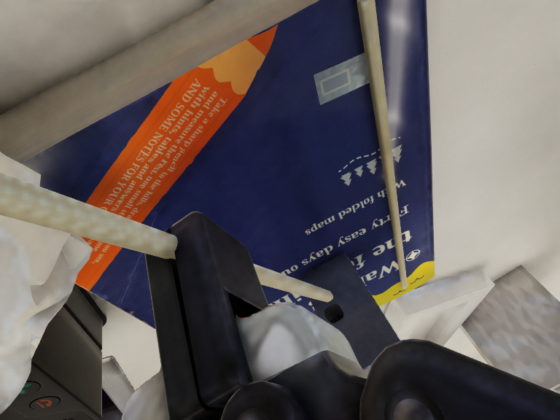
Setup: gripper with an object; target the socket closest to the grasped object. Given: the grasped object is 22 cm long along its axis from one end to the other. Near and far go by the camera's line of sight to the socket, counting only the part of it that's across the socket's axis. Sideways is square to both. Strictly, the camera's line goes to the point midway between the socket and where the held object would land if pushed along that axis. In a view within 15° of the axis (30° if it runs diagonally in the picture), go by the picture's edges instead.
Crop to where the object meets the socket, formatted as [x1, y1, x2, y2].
[270, 250, 370, 350]
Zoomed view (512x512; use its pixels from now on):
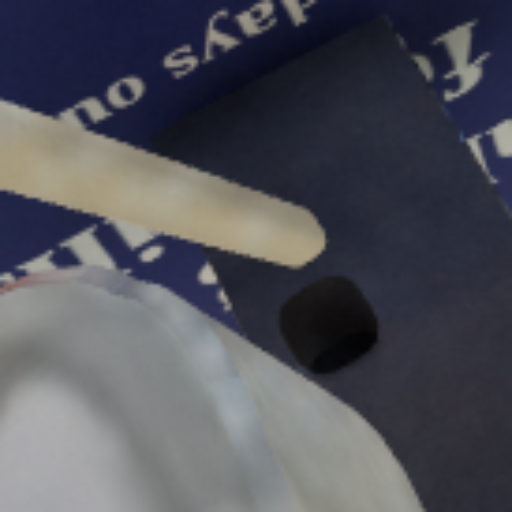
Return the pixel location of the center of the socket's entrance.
(328, 324)
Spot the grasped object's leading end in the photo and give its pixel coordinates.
(298, 237)
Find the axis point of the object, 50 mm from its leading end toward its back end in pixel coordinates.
(142, 188)
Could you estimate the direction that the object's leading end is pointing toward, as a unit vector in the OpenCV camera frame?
[0.36, 0.29, 0.89]
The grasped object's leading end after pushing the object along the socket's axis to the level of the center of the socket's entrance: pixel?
(337, 313)
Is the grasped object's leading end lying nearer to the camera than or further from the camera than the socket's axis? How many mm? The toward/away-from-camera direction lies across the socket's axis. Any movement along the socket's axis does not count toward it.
further, 0.6 mm
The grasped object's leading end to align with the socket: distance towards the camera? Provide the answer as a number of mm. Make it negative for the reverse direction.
+0.6
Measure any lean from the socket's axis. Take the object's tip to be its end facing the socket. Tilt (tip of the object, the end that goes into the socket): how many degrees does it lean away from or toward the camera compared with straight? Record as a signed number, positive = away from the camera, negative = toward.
16°
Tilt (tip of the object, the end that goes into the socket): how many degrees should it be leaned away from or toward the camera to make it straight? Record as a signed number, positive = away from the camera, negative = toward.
-16°
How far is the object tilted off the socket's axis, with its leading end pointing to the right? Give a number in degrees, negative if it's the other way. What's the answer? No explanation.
+10
